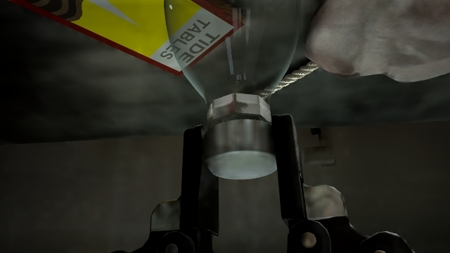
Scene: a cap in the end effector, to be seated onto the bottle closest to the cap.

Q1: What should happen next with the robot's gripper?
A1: Shift the cap 3 mm toward the viewer. Then push it straight on.

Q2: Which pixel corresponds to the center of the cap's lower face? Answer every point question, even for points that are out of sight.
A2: (241, 138)

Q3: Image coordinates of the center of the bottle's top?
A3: (239, 128)

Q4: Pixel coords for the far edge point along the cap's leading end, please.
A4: (242, 154)

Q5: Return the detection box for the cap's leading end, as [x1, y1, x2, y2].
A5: [203, 118, 279, 154]

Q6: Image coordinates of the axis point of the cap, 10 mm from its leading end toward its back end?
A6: (242, 161)

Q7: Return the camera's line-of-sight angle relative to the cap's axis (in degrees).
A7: 63 degrees

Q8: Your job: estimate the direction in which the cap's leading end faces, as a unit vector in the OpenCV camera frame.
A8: [-0.02, -0.87, 0.49]

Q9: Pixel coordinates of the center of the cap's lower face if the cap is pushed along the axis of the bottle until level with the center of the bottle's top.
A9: (241, 131)
